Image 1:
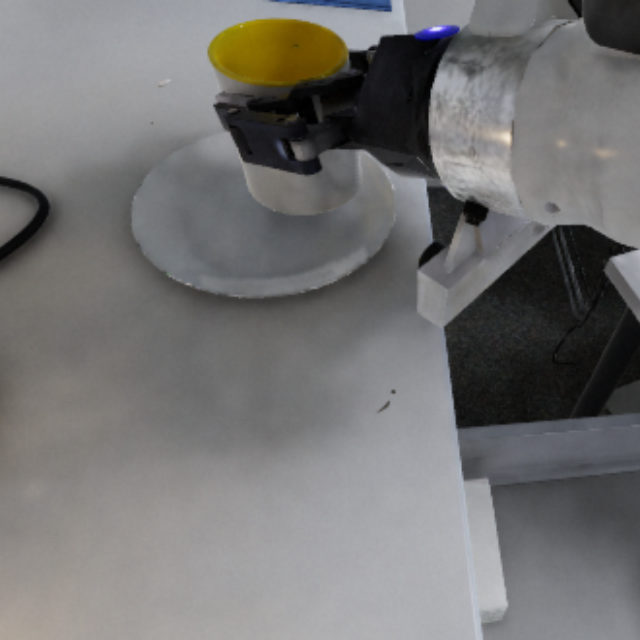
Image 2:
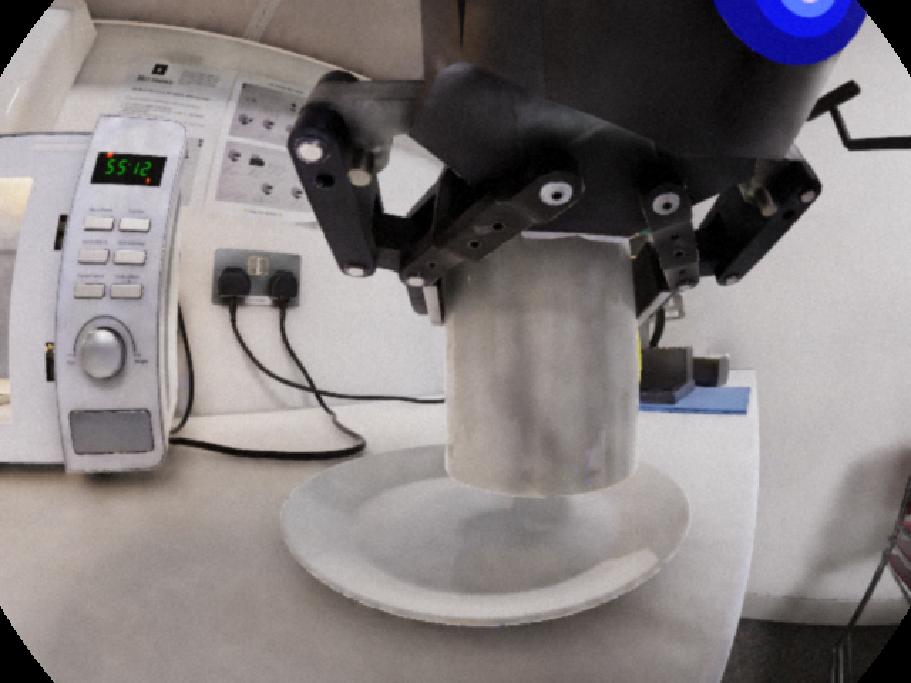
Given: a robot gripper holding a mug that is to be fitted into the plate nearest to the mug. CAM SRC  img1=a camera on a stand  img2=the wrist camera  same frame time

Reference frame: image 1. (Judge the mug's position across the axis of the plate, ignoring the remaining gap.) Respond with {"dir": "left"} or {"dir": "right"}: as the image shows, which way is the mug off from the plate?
{"dir": "right"}

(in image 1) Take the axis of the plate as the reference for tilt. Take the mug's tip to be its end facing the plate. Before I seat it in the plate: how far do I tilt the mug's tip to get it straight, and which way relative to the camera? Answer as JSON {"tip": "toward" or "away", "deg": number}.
{"tip": "away", "deg": 2}
